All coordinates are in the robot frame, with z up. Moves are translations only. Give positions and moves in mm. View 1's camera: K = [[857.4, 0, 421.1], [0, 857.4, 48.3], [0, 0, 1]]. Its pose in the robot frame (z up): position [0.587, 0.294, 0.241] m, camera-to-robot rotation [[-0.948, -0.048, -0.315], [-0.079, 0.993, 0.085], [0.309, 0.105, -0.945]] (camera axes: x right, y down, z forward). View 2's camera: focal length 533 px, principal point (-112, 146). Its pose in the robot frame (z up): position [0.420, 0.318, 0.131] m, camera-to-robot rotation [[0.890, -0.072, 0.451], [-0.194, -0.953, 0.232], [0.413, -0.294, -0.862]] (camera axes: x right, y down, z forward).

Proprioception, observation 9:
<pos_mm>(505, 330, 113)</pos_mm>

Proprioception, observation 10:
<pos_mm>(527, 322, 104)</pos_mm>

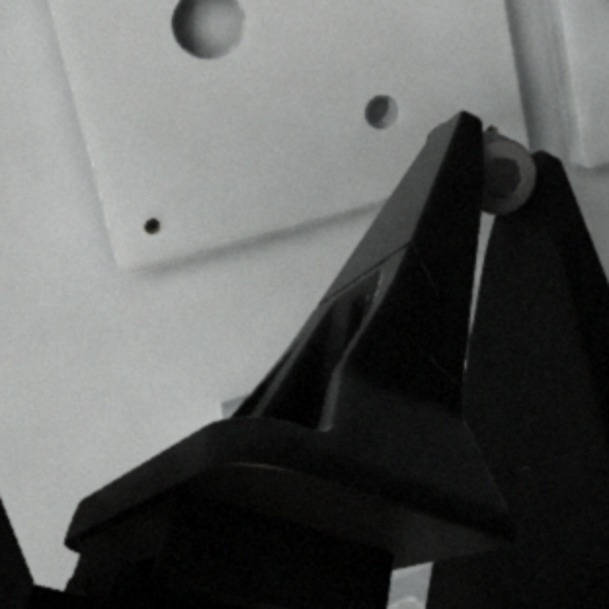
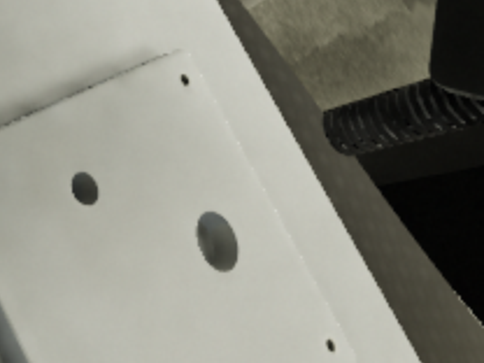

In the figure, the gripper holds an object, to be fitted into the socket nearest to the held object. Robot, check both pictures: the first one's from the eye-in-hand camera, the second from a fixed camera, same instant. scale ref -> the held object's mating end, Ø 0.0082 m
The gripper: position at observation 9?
(505, 330, 113)
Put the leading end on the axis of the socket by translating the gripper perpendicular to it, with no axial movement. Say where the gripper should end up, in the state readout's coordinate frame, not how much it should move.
(524, 326, 104)
